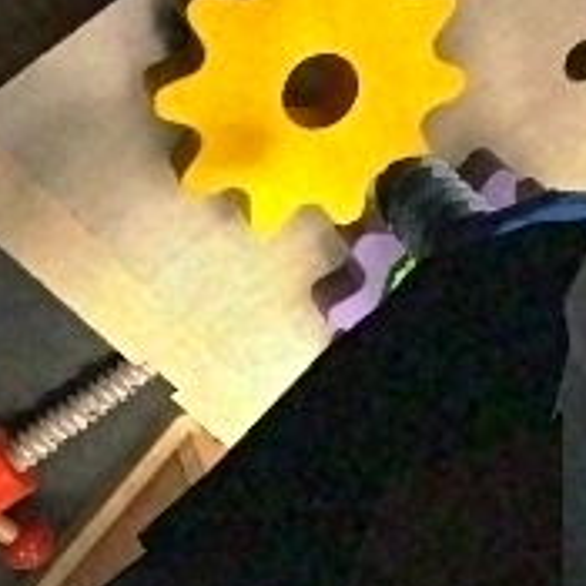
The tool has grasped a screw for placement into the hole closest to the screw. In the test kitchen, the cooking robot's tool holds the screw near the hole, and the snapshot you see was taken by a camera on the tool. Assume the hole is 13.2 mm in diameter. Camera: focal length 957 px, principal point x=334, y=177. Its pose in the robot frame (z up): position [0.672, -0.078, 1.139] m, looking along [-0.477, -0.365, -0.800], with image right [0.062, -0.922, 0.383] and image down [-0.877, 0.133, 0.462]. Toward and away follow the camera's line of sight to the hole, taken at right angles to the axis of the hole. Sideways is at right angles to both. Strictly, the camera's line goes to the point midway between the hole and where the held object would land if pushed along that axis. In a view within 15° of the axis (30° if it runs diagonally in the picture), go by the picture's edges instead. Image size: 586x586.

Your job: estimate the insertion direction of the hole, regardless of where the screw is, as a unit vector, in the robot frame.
[0.00, 0.00, -1.00]
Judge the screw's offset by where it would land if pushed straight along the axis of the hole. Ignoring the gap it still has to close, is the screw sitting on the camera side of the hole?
No
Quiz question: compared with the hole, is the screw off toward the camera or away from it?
Away from it
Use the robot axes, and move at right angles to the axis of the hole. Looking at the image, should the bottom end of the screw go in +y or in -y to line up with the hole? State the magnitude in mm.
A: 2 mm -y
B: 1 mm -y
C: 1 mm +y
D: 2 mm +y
D
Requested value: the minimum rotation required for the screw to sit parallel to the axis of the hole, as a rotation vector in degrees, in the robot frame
[8, -8, 0]
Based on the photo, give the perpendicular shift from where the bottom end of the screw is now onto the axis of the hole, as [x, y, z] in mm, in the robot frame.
[2.9, 1.8, 0.0]
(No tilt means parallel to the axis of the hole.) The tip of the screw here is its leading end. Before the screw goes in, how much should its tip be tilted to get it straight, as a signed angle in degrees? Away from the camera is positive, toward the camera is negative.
-12°
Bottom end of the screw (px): x=409, y=191
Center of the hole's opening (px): x=321, y=92
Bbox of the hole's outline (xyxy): [282, 53, 358, 129]
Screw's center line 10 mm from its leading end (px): x=433, y=218
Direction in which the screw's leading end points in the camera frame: [-0.25, -0.35, 0.90]
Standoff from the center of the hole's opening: 29 mm
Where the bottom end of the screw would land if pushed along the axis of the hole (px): x=330, y=107
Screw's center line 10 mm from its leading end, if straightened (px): x=442, y=227
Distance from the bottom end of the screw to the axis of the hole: 3 mm
